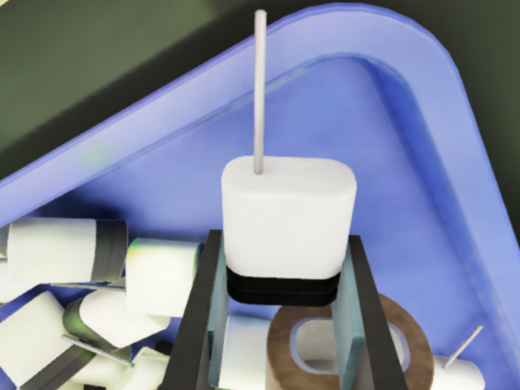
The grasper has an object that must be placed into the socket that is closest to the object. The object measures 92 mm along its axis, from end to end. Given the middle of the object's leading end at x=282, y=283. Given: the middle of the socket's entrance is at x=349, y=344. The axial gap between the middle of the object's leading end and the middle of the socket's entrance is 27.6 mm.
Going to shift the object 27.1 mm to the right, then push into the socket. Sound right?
Yes. It's already straight, so go ahead.
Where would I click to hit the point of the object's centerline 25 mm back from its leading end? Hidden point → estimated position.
x=285, y=229
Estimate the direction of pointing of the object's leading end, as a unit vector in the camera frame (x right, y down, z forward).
[-0.04, 0.82, 0.57]
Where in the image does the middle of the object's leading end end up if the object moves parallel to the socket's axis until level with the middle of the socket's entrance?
x=279, y=332
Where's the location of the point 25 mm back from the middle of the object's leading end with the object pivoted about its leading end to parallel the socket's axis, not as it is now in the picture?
x=285, y=229
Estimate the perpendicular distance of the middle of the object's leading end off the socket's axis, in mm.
27.1
